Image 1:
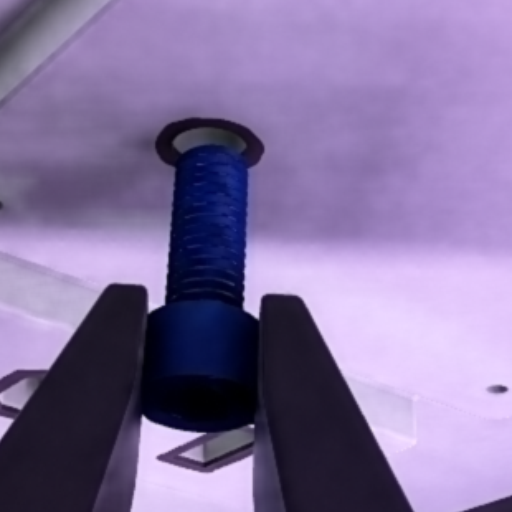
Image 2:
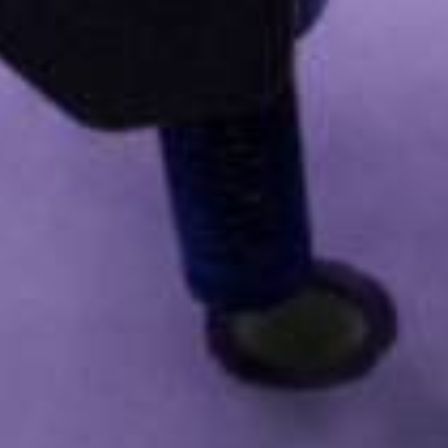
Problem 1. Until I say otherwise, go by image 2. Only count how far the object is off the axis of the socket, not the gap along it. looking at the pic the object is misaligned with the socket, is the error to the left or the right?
to the left

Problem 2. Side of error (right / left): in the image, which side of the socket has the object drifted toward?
Left

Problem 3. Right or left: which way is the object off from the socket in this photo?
It's off to the left.

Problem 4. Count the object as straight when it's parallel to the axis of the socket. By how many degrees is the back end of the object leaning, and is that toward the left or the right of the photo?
3.8°, toward the left.

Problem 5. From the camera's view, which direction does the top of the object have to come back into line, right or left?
Right
